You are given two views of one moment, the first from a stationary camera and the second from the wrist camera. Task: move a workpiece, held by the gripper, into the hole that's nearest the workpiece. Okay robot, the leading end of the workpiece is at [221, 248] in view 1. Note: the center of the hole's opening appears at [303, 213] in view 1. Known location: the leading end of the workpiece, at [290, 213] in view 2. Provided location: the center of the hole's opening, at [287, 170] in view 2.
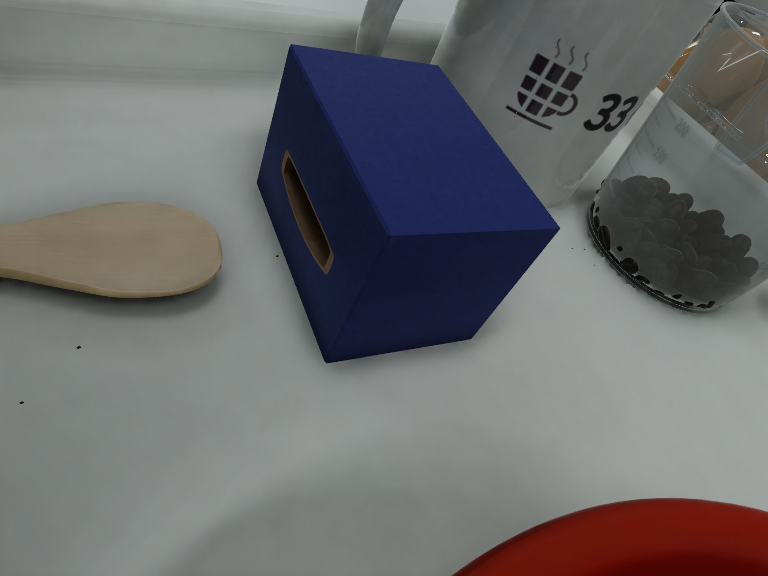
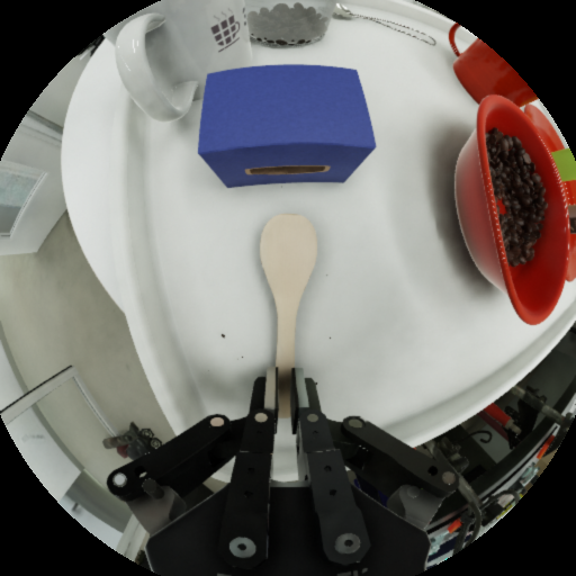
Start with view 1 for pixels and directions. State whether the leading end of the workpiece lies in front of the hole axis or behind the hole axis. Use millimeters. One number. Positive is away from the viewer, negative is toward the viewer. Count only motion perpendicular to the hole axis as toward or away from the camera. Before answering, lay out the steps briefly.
View 1: leading end at [221, 248], hole at [303, 213]
View 2: leading end at [290, 213], hole at [287, 170]
Let g be the gap along the axis, d the offset away from view 1's camera, and s the offset downward in view 1
s ≈ 8.4 mm
In view 1 it looks 21.2 mm out along the axis: 0.92 g + 0.38 d - 0.01 s = 21.2
In view 2 it looks -0.1 mm across the axis (right is positive): -0.72 d + 0.69 s = -0.1
Solving: g = 19.8 mm, d = 8.2 mm
=> 8.2

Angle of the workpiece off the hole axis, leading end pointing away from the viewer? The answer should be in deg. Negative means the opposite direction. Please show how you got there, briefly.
If it were straight, the workpiece would be seen about 76° from end-on
It's seen about 81° from end-on
Its rear end leans 81 - 76 = 5° away from the viewer, so its leading end points toward the viewer
=> -5

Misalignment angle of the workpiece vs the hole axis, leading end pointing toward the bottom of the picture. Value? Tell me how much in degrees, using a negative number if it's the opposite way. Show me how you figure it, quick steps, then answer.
Leading end at [221, 248]
30 mm back along its center line: [88, 250]
If it were straight, that would be at [89, 255]
The difference has a component of 4.7 px toward the top of the picture
At about 4.36 px/mm, that's 4.7 / 4.36 = 1.1 mm
Its rear end leans asin(1.1 / 30) = 2° that way, so its leading end points toward the bottom of the picture
=> 2

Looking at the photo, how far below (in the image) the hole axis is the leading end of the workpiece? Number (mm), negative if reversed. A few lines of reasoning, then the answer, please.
Leading end at [221, 248], hole at [303, 213]
Gap along the axis ≈ 19.7 mm
Pushed straight in, it lands at [293, 245]
Its miss has a component of 31.6 px toward the bottom of the picture
Scale that way ≈ 3.77 px/mm
Offset = 31.6 / 3.77 = 8.4 mm
=> 8.4
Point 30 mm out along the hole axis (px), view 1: [183, 215]
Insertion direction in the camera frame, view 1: [0.86, -0.08, 0.50]
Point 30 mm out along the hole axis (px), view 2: [291, 230]
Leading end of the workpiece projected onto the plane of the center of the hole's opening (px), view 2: [287, 178]

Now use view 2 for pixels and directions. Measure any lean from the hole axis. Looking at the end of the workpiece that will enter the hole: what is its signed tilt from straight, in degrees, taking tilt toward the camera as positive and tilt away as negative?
2°

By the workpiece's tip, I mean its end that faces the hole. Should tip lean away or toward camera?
away
